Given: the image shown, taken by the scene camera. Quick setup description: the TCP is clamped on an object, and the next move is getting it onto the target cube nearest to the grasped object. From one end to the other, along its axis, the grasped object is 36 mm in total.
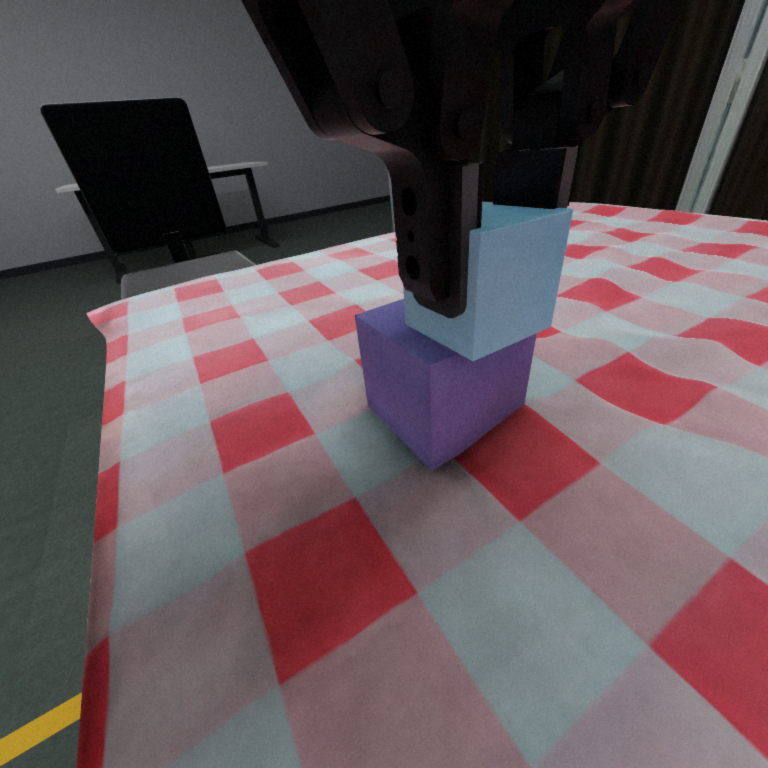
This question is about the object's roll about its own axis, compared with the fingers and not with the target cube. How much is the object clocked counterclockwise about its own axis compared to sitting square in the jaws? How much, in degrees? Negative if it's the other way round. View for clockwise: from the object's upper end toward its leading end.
-1
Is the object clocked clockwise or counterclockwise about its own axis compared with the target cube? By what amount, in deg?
0°
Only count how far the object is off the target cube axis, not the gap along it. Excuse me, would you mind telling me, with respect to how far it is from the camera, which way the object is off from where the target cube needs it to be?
Too near the camera
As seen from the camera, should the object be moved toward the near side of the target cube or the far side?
far
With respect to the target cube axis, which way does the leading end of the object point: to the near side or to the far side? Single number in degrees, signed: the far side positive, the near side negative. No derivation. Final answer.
-1
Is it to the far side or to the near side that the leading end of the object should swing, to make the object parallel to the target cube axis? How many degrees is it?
1° to the far side
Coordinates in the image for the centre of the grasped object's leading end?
(474, 325)
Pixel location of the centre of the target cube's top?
(441, 315)
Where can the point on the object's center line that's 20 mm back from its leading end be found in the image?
(478, 268)
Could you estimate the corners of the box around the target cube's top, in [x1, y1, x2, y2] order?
[352, 282, 541, 365]
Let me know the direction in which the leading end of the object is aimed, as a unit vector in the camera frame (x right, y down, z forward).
[0.09, 0.83, 0.56]
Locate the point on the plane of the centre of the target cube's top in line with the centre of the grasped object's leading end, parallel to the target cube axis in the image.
(474, 330)
